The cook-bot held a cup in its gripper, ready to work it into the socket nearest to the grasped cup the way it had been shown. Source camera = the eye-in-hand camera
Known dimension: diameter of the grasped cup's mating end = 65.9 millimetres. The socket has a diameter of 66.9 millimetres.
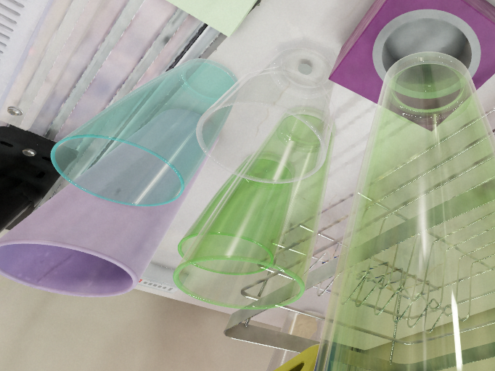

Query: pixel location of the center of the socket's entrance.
(426, 58)
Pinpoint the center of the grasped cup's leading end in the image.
(427, 84)
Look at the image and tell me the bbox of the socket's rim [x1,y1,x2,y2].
[381, 18, 471, 92]
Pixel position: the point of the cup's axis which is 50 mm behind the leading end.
(431, 149)
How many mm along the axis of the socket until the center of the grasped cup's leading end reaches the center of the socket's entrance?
23.1 mm
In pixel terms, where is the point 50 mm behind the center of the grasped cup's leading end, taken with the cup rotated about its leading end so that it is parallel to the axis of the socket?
(430, 144)
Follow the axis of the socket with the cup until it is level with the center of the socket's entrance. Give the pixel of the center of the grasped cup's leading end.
(426, 64)
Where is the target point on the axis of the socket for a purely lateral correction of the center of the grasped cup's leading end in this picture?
(427, 77)
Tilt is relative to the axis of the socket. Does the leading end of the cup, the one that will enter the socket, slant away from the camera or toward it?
toward
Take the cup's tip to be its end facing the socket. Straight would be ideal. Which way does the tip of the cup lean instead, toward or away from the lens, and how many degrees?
Toward the lens, 5°
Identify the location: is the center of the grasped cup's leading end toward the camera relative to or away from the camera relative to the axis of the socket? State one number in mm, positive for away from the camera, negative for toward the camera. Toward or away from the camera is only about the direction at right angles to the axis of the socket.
6.1
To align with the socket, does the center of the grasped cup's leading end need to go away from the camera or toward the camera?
toward
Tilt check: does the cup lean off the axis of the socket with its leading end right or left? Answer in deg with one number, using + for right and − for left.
0
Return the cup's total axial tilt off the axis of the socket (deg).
5 deg
